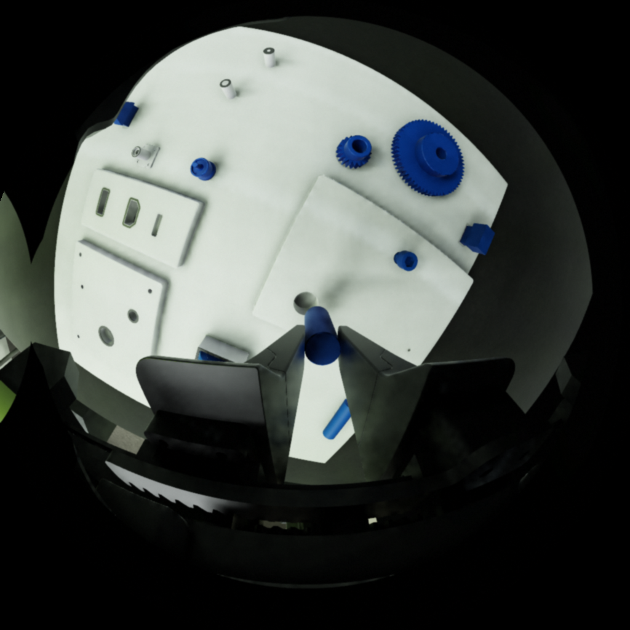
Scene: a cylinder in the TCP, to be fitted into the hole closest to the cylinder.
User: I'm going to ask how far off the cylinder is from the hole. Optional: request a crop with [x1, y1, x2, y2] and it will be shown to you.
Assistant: [250, 240, 390, 380]
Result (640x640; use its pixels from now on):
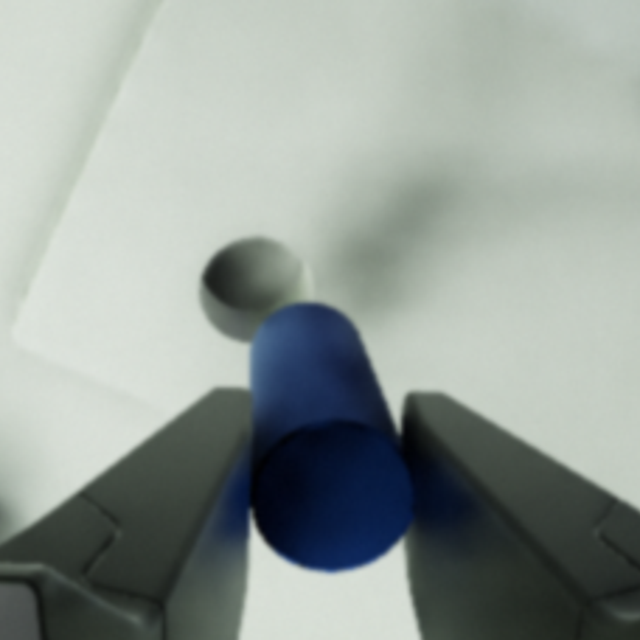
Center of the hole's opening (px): (256, 291)
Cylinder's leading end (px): (306, 357)
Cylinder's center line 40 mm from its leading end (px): (327, 464)
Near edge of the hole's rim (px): (244, 238)
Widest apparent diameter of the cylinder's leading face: 115 px
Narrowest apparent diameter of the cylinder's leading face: 110 px
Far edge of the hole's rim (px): (268, 342)
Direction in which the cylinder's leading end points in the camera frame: [-0.05, -0.27, 0.96]
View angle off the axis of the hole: 20°
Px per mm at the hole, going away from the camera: 6.3
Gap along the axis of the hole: 13.7 mm
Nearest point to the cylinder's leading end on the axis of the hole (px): (262, 325)
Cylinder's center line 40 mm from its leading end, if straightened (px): (346, 507)
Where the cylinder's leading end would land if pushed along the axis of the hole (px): (297, 321)
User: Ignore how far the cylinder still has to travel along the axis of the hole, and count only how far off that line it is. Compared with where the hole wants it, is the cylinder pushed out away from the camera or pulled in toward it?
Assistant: Pushed out
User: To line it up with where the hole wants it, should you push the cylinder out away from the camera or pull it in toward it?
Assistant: Pull in
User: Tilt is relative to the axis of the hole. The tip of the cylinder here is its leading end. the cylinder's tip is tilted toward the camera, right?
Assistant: no
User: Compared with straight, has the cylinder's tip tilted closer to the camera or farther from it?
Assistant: Farther from the camera.
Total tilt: 8°
